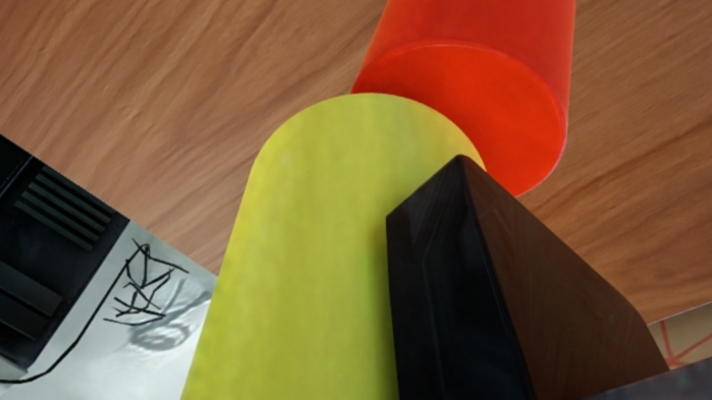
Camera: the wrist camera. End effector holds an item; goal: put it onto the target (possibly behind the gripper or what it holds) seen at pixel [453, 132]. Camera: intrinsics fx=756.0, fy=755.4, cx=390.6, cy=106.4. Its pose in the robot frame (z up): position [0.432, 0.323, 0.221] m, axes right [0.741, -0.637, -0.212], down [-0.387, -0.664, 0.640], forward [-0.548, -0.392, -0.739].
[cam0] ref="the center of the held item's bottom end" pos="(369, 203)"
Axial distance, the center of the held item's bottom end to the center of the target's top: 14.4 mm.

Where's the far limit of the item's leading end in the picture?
(351, 302)
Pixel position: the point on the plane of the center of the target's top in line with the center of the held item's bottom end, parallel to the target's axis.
(393, 126)
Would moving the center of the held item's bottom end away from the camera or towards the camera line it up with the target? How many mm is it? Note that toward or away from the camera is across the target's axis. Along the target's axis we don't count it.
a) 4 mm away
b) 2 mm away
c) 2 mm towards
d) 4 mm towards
c
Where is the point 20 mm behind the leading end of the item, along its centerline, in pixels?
(370, 303)
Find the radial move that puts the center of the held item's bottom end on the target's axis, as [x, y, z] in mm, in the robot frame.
[6.6, -5.0, 0.0]
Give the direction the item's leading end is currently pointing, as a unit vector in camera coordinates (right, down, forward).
[-0.04, -0.38, 0.93]
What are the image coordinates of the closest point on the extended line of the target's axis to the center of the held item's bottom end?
(435, 211)
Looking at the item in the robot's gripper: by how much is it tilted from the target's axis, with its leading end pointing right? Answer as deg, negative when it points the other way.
-10
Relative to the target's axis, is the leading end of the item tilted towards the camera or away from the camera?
away
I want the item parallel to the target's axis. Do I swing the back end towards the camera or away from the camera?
away
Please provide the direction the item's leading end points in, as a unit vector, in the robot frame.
[-0.39, -0.09, -0.92]
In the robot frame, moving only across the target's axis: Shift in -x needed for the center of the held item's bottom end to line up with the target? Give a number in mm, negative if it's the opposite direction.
-7
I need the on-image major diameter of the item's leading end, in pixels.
242
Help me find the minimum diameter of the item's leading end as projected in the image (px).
211
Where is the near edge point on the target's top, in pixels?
(480, 46)
